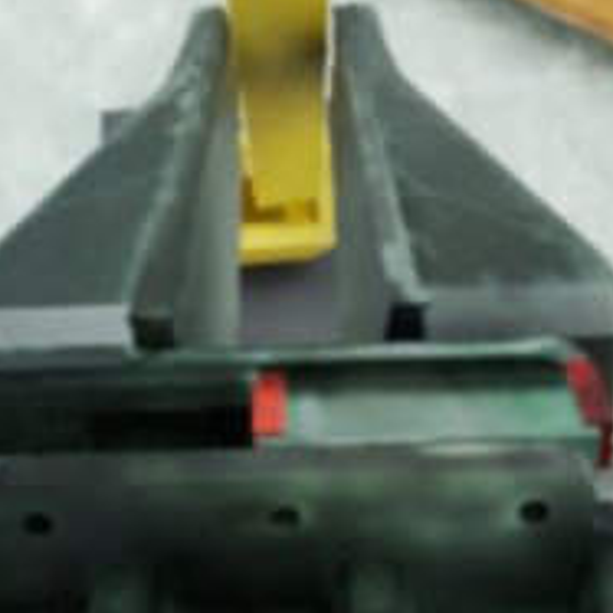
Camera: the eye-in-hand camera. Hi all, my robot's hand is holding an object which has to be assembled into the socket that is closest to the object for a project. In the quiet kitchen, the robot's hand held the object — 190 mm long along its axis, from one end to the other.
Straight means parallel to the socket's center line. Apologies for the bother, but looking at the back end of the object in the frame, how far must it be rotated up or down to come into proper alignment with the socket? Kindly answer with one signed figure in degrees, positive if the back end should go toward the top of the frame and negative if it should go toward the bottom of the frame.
-9°
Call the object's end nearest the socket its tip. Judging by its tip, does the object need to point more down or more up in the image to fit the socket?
up
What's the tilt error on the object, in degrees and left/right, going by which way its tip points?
11° right
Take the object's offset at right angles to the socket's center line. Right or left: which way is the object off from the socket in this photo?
It's off to the right.
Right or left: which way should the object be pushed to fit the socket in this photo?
It should be pushed to the left.
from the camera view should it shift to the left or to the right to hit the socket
to the left
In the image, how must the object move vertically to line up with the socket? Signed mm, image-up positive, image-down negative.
-2 mm
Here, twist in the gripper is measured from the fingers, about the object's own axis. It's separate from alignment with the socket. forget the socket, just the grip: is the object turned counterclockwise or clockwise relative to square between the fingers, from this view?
counterclockwise
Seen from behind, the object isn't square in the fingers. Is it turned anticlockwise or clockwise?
anticlockwise
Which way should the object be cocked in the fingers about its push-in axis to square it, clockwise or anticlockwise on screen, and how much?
clockwise, 10°
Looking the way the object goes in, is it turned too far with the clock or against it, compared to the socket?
Against it
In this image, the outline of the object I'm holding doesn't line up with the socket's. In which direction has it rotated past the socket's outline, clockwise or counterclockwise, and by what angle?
Counterclockwise, 5°.
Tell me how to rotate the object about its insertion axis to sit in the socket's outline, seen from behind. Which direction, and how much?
Clockwise, 5 degrees
